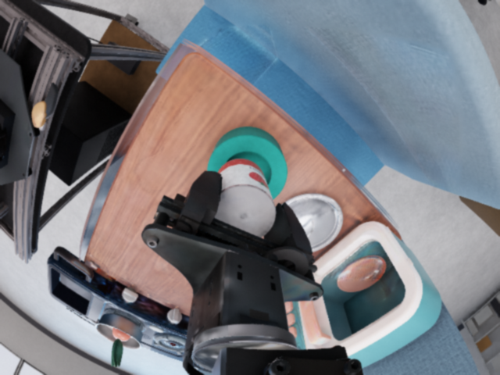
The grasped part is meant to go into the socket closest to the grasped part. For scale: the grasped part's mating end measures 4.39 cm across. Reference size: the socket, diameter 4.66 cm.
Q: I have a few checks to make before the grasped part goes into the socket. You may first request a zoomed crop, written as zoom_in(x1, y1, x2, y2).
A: zoom_in(160, 120, 300, 260)
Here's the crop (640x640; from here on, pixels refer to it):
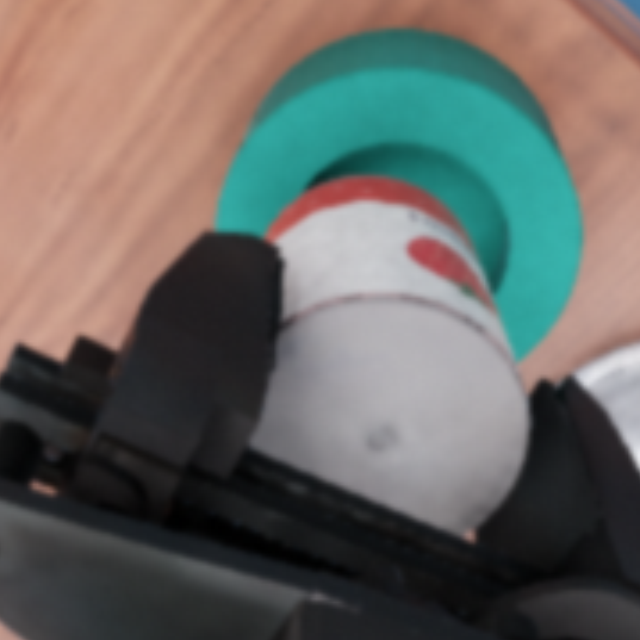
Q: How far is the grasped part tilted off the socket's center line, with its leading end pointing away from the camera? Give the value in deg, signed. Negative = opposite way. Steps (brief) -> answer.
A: If it were straight, the grasped part would be seen about 27° from end-on
It's seen about 22° from end-on
Its back end leans 27 - 22 = 5° towards the camera, so its leading end points away from the camera
Answer: 5
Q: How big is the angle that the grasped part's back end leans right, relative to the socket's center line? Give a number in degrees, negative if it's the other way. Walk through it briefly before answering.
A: Leading end at (365, 281)
50 mm back along its center line: (375, 406)
If it were straight, that would be at (353, 427)
The difference has a component of 20.6 px right
At about 6.55 px/mm, that's 20.6 / 6.55 = 3.1 mm
Its back end leans asin(3.1 / 50) = 4° that way, so its leading end points left
Answer: 4
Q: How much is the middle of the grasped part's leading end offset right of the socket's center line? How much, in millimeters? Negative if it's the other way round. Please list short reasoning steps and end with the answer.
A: Leading end at (365, 281), socket at (398, 247)
Gap along the axis ≈ 16.8 mm
Pushed straight in, it lands at (368, 245)
Its miss has a component of 29.8 px left
Scale that way ≈ 4.8 px/mm
Offset = 29.8 / 4.8 = 6.2 mm
Answer: -6.2
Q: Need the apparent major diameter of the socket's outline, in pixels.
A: 222 px
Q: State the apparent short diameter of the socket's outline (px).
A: 201 px
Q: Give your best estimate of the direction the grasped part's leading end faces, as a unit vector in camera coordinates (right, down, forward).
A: [-0.07, -0.40, 0.91]
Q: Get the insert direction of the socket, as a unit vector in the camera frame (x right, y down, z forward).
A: [0.00, -0.47, 0.88]
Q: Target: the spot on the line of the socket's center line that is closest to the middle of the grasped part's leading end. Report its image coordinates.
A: (397, 284)
